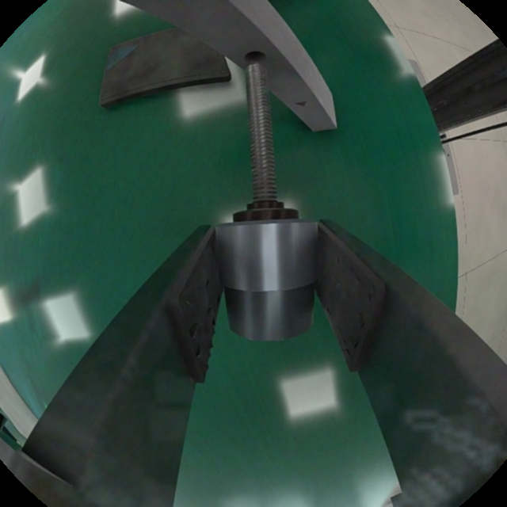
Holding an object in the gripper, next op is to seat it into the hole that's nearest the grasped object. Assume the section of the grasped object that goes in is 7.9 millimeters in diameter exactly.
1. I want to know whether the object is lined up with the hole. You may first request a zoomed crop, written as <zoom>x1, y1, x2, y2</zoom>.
<zoom>180, 10, 310, 140</zoom>
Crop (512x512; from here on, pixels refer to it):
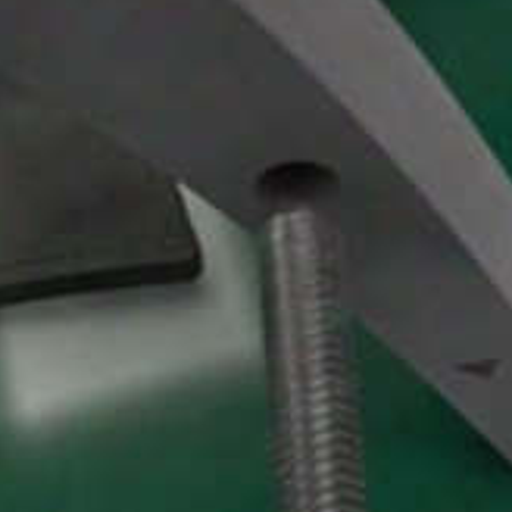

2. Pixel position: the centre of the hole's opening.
[297, 185]

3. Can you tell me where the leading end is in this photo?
[299, 236]

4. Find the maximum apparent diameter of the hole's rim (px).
87 px

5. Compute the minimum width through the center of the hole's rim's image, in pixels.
48 px

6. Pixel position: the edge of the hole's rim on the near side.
[295, 160]

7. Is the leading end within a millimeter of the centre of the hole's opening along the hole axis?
no

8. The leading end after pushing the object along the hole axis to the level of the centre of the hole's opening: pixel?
[294, 167]

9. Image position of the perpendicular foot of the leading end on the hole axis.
[302, 254]

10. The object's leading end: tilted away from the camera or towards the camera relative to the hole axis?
away

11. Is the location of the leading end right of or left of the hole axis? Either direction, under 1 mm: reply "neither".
neither

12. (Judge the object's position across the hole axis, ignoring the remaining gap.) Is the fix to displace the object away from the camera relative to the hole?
Yes

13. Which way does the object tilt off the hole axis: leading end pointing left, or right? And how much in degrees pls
left, 1°
